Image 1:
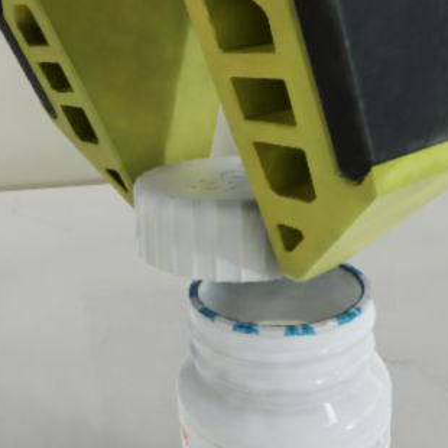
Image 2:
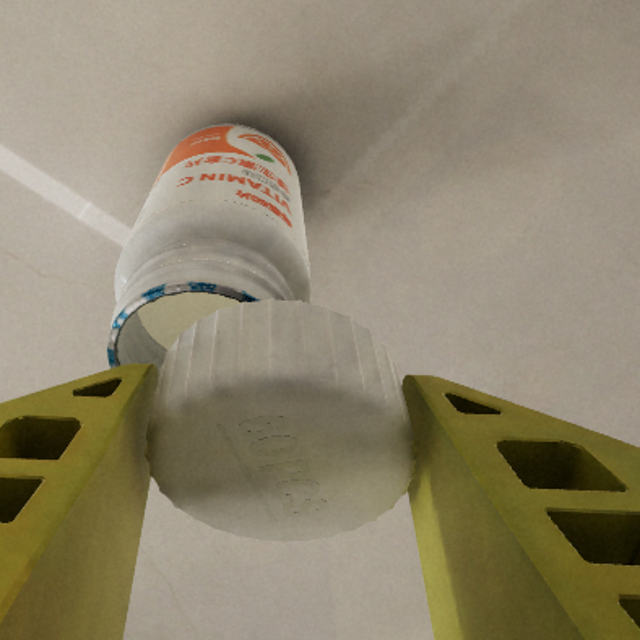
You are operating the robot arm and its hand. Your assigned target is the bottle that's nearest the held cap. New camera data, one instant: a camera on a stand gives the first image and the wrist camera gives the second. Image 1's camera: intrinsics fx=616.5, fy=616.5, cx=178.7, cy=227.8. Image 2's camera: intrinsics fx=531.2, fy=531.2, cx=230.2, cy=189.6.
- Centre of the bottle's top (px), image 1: [277, 284]
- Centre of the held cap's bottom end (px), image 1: [235, 244]
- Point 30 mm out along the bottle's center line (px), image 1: [273, 134]
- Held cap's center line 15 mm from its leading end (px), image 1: [234, 176]
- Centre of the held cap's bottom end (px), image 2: [277, 389]
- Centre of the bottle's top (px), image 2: [200, 363]
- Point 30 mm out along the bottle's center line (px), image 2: [174, 524]
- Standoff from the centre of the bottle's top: 4.2 mm
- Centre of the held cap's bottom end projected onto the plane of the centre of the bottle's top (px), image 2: [276, 372]
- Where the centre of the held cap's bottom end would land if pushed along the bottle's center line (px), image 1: [236, 262]

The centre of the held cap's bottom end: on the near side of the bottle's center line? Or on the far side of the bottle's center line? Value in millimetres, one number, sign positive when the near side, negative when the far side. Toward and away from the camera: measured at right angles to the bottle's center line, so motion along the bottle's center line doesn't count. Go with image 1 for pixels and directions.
-11.4

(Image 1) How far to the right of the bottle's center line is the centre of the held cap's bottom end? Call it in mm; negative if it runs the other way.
-8.3

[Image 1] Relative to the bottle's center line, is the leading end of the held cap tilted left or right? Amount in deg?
Left, 2°

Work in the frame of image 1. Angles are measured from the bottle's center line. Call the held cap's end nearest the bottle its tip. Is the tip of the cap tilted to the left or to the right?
The tip is tilted to the left.

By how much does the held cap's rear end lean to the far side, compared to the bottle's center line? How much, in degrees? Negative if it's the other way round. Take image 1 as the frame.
3

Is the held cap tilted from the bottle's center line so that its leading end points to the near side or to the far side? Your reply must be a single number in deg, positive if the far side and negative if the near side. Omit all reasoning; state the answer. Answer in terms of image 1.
-3
